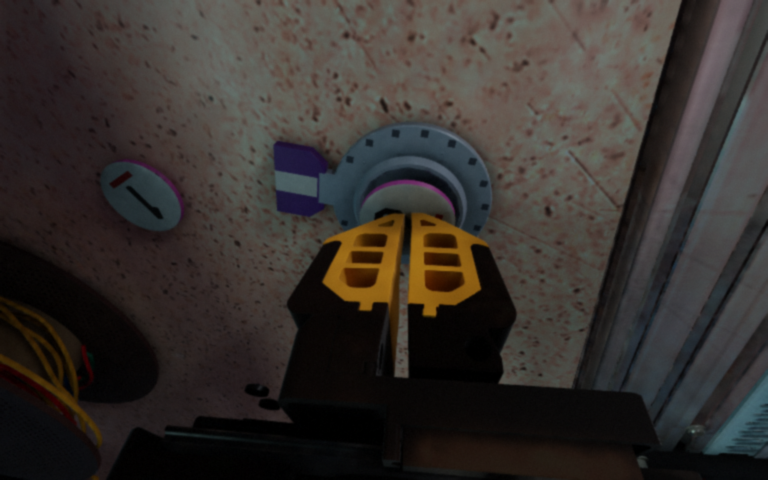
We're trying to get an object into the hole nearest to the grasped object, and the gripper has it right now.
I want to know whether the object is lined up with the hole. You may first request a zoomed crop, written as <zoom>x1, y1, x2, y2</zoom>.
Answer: <zoom>330, 120, 530, 320</zoom>
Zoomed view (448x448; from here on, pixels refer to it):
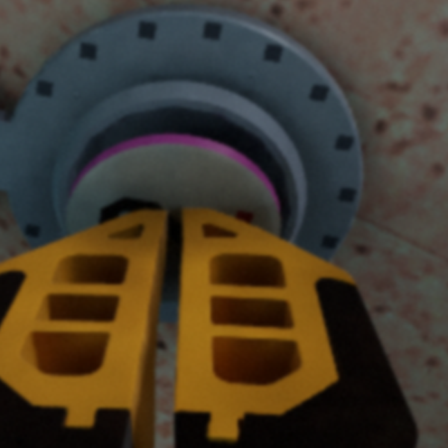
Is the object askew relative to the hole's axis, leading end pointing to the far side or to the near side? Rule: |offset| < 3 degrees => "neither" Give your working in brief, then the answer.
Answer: If it were straight, the object would be seen about 33° from end-on
It's seen about 42° from end-on
Its back end leans 42 - 33 = 9° to the far side, so its leading end points to the near side
Final answer: Near side
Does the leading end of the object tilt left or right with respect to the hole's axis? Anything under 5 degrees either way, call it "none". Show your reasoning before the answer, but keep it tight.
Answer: Leading end at (172, 218)
10 mm back along its center line: (169, 256)
If it were straight, that would be at (169, 249)
The difference has a component of 1.4 px right
At about 5.55 px/mm, that's 1.4 / 5.55 = 0.3 mm
Its back end leans asin(0.3 / 10) = 2° that way, so its leading end points left
Final answer: none
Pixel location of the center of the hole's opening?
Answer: (175, 210)
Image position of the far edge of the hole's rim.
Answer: (165, 295)
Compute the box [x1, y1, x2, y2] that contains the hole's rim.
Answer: [68, 110, 287, 294]
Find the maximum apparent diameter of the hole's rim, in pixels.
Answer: 219 px
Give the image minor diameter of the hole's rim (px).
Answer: 182 px
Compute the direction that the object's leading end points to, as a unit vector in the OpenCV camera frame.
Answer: [0.10, -0.72, 0.69]
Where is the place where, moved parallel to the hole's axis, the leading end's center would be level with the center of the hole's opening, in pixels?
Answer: (174, 207)
